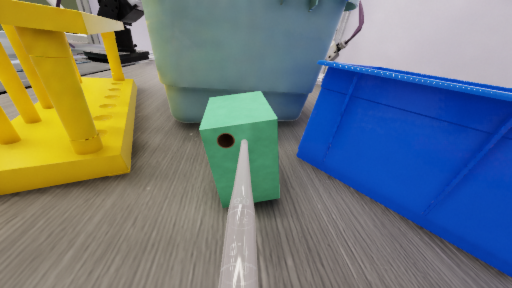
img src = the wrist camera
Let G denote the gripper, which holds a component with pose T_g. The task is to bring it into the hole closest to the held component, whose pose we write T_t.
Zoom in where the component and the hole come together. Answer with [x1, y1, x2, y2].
[190, 90, 290, 190]
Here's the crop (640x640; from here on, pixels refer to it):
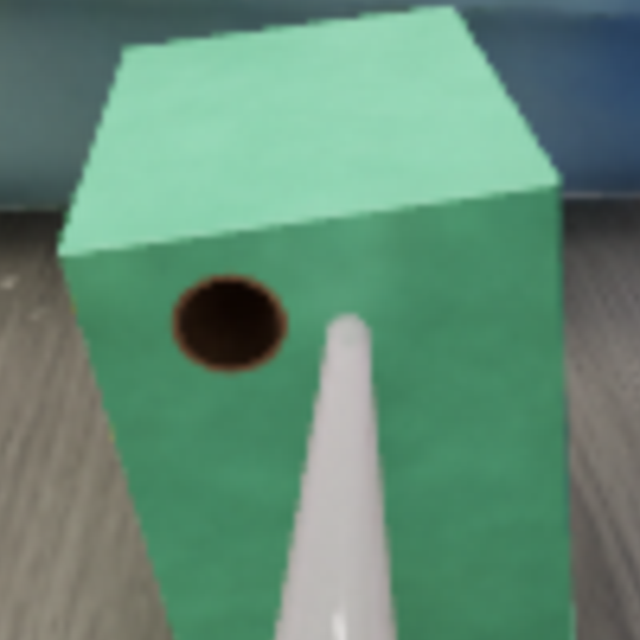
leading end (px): (348, 333)
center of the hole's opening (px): (230, 325)
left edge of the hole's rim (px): (179, 328)
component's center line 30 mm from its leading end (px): (337, 596)
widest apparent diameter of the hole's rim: 102 px
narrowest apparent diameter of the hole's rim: 86 px
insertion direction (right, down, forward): [-0.13, -0.51, 0.85]
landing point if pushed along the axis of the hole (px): (347, 328)

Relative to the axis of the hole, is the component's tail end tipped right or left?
left

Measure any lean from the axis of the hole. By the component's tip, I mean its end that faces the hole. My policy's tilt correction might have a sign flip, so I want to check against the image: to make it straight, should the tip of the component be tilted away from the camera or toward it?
The tip should be tilted toward the camera.

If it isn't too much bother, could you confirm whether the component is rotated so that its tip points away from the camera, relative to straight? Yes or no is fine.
Yes

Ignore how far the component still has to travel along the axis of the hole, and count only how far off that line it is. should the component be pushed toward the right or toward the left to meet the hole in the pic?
toward the left

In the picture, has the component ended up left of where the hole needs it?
No
